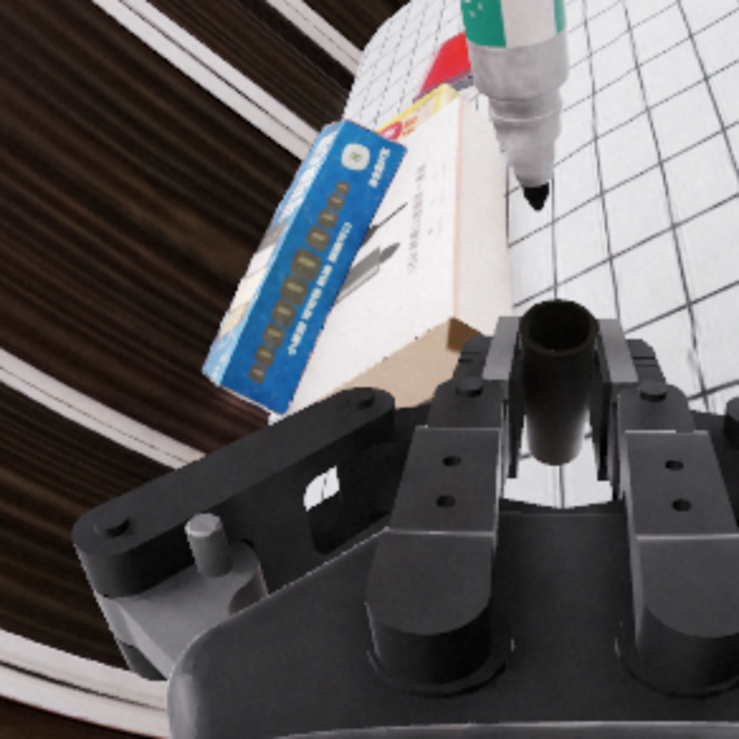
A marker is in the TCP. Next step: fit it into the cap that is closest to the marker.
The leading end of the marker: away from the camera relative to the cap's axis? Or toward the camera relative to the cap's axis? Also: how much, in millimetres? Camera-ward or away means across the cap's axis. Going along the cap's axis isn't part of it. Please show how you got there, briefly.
Leading end at [538, 210], cap at [558, 325]
Gap along the axis ≈ 22.8 mm
Pushed straight in, it lands at [537, 297]
Its miss has a component of 27.9 px away from the camera
Scale that way ≈ 3.54 px/mm
Offset = 27.9 / 3.54 = 7.9 mm
Answer: away, 7.9 mm

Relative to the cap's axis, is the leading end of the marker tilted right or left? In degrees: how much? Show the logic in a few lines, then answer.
Leading end at [538, 210]
30 mm back along its center line: [520, 65]
If it were straight, that would be at [540, 62]
The difference has a component of 19.5 px left
At about 6.23 px/mm, that's 19.5 / 6.23 = 3.1 mm
Its tail end leans asin(3.1 / 30) = 6° that way, so its leading end points right
Answer: right, 6°

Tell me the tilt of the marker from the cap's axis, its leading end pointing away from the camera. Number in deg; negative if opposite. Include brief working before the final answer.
Leading end at [538, 210]
30 mm back along its center line: [520, 65]
If it were straight, that would be at [540, 62]
The difference has a component of 1.9 px toward the camera
At about 2.64 px/mm, that's 1.9 / 2.64 = 0.7 mm
Its tail end leans asin(0.7 / 30) = 1° that way, so its leading end points away from the camera
Answer: 1
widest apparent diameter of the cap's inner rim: 65 px
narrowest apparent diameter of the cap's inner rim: 48 px
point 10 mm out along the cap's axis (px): [559, 289]
